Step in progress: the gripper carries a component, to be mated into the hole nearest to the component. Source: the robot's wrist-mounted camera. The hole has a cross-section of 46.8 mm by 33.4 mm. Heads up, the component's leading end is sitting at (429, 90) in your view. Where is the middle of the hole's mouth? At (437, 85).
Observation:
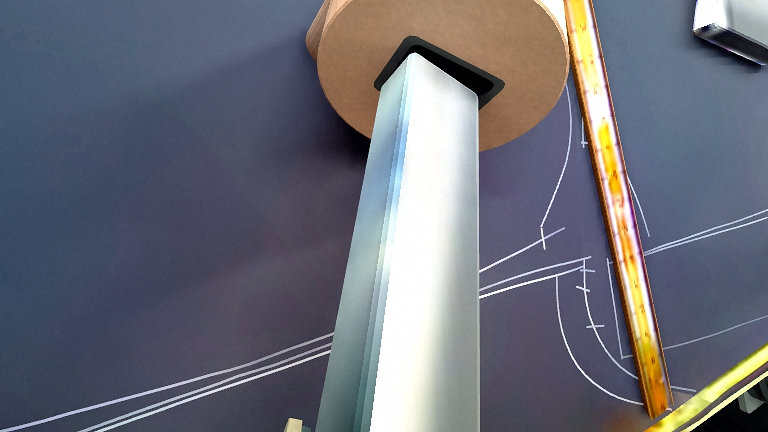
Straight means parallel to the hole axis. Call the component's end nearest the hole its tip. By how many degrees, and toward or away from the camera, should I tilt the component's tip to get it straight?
7.7 degrees, toward the camera.
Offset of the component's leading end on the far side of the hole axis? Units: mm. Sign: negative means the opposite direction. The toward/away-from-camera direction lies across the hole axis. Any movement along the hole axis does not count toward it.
-2.2
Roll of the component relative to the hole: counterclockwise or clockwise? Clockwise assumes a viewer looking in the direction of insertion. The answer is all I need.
clockwise
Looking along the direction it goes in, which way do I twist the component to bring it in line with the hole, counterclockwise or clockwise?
Twist it 6.0° counterclockwise.
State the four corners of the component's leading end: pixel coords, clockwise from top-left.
(413, 48), (478, 93), (442, 125), (381, 86)
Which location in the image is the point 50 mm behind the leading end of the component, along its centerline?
(422, 166)
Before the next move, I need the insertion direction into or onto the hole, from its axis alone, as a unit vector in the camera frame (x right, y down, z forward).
[0.11, -0.88, 0.46]
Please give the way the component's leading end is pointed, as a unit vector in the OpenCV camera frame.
[0.12, -0.81, 0.57]
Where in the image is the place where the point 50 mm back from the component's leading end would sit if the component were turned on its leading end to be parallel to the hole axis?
(421, 176)
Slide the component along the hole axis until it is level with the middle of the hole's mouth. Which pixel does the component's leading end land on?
(430, 81)
